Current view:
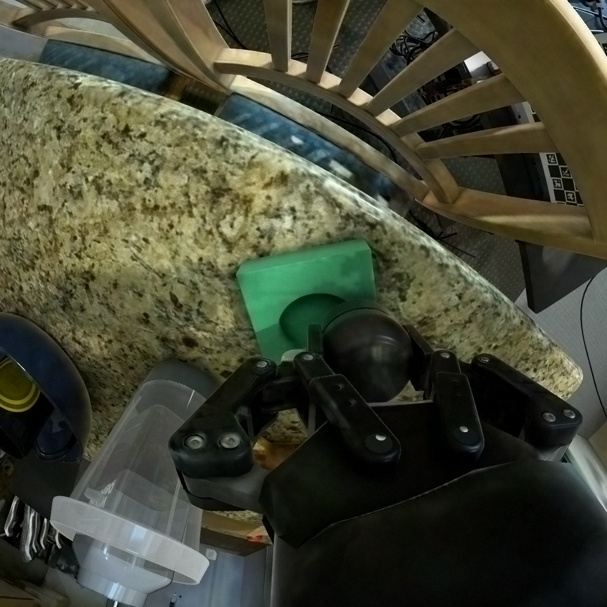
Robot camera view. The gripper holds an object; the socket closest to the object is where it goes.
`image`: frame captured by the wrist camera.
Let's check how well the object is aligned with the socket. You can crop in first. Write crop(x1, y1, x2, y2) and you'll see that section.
crop(200, 240, 460, 500)
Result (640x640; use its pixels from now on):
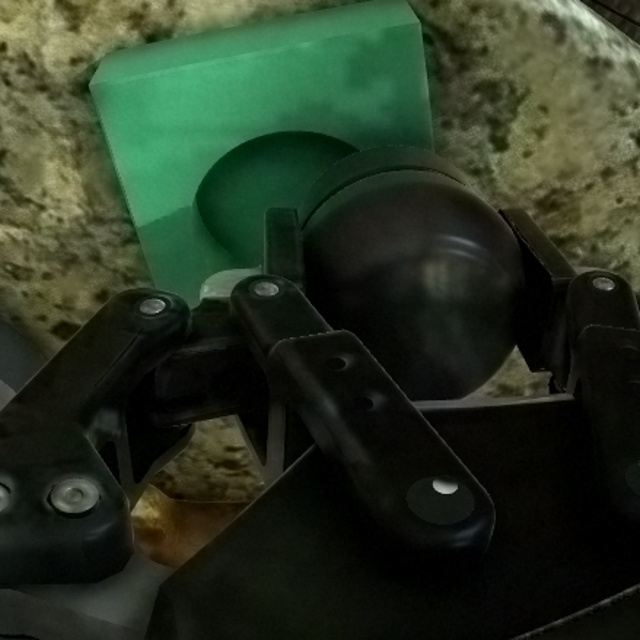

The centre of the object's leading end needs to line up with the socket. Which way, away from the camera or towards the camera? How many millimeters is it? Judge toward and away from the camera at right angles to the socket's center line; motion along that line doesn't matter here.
Away, 0.3 mm

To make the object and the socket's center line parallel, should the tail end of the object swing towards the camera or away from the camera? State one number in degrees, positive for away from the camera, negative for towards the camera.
4.9

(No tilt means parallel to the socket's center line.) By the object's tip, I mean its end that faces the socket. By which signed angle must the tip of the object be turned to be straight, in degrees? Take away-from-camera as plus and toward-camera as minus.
-4.9°

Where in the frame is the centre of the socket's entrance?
[293, 224]

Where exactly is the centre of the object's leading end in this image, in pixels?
[388, 234]

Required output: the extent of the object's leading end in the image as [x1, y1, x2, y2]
[292, 144, 480, 313]

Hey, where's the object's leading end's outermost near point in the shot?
[375, 145]

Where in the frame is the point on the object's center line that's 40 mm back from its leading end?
[417, 330]

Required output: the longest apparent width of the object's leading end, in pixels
190 px

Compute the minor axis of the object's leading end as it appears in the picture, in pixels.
166 px

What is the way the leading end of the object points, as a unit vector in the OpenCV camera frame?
[0.01, -0.39, 0.92]

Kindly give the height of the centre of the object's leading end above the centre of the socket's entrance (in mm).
12.0 mm

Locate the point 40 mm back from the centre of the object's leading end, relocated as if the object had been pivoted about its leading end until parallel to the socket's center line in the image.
[416, 344]

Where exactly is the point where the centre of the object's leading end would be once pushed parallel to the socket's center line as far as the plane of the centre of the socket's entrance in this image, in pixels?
[381, 208]

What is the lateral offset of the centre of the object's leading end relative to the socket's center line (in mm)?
23.1 mm
